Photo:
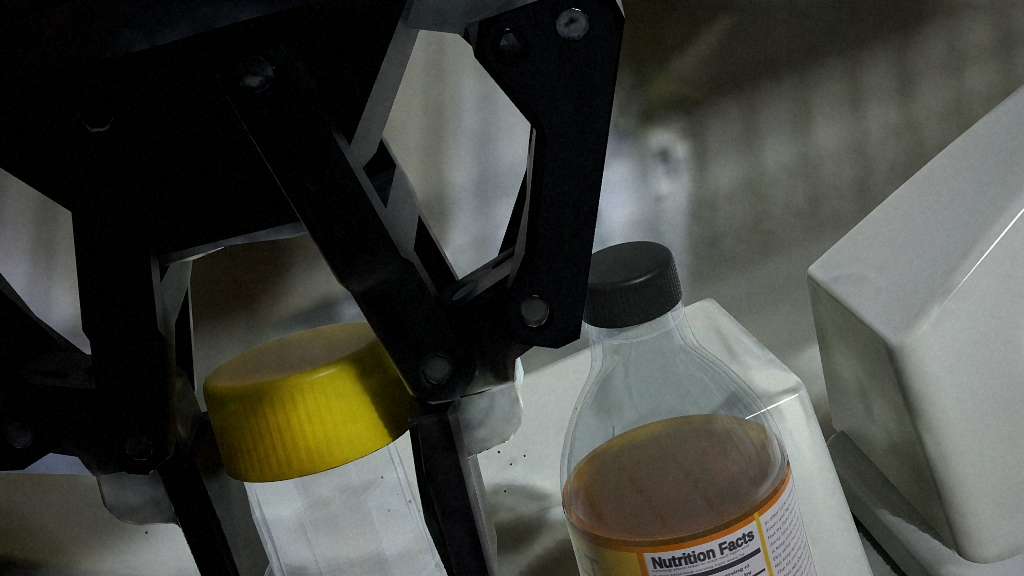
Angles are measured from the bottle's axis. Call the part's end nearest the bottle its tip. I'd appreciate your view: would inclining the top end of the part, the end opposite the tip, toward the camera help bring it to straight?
Yes
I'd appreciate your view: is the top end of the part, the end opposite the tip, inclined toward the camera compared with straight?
No
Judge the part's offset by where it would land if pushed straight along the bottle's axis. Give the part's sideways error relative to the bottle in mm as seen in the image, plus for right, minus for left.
+1.6 mm
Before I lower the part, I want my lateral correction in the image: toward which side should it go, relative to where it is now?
The left.
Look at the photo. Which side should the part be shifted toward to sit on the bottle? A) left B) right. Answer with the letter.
A
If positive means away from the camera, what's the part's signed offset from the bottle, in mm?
+3.4 mm
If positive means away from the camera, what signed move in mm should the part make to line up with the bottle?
-3.4 mm
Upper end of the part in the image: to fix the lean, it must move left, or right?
left
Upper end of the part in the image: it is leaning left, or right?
right
